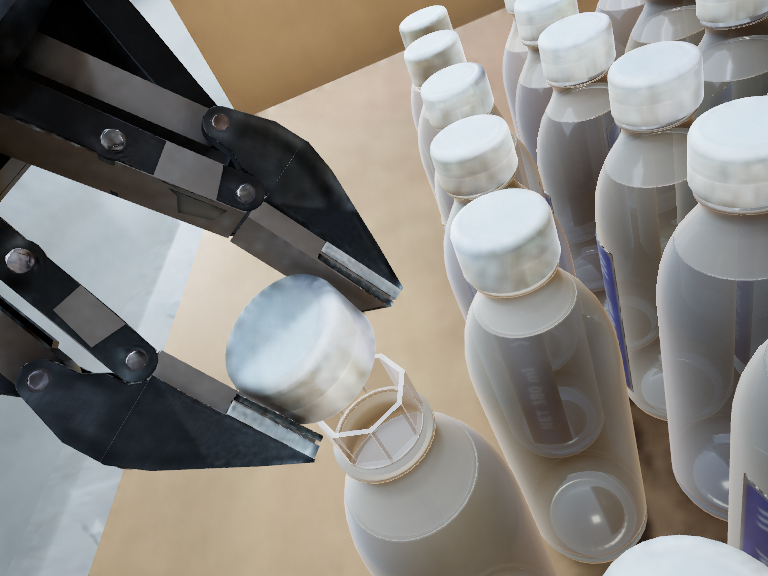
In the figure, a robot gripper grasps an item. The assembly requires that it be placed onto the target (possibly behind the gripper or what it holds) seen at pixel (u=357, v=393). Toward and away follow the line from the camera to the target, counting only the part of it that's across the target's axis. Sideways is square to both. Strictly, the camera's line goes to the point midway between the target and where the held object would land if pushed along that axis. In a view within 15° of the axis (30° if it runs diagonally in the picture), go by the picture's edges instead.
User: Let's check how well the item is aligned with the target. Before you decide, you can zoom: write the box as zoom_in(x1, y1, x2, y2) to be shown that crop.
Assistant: zoom_in(200, 230, 470, 500)
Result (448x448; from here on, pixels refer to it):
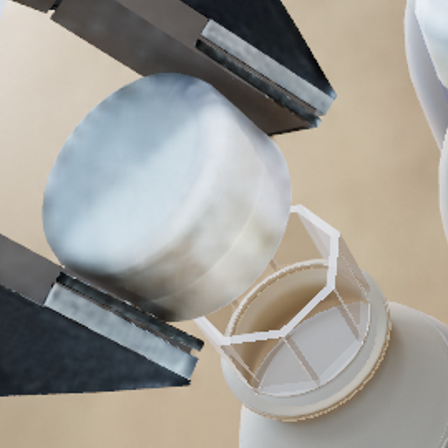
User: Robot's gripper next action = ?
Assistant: Swing the item's top 12° right and 6° away from the camera, pivoting on its lower end. Shift the item 3.3 mm right and 3.4 mm toward the camera. Then push it straight on.
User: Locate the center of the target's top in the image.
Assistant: [262, 270]
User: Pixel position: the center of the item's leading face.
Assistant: [200, 220]
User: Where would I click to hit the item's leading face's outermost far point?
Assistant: [157, 160]
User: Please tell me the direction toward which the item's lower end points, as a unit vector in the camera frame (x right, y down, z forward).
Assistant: [0.48, 0.52, 0.71]
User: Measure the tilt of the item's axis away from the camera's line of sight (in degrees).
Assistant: 45
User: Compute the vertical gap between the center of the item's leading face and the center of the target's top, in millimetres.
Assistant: 13.0
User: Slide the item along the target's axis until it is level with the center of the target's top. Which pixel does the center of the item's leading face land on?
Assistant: [235, 270]
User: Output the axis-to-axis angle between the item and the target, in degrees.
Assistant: 14
